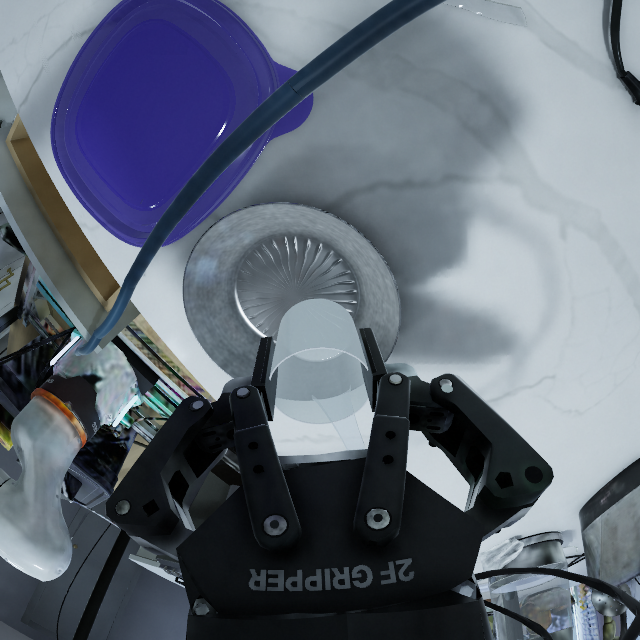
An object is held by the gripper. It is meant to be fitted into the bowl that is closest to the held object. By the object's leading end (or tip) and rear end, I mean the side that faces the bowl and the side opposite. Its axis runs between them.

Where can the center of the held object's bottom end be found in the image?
(317, 331)

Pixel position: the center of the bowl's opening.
(283, 318)

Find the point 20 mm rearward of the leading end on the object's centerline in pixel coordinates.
(318, 352)

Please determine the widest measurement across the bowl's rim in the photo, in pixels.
221

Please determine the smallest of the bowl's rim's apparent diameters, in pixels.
187

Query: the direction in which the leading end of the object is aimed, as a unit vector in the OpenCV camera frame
[-0.04, -0.51, 0.86]

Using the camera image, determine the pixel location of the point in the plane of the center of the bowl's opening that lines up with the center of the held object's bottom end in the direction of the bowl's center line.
(318, 327)

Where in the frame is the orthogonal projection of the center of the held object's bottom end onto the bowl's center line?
(282, 321)

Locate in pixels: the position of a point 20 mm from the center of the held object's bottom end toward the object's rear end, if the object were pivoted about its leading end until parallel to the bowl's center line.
(311, 352)

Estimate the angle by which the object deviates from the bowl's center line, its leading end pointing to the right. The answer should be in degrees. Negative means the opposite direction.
-10

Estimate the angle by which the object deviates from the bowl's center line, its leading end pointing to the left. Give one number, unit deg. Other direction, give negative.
10

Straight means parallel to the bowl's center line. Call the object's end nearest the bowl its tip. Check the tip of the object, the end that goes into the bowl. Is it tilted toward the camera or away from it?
Away from it

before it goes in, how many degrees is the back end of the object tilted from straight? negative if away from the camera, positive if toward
+4°

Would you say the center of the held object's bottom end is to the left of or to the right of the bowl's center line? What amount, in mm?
21 mm right

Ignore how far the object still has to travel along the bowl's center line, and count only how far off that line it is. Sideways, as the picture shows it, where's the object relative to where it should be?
Too far right
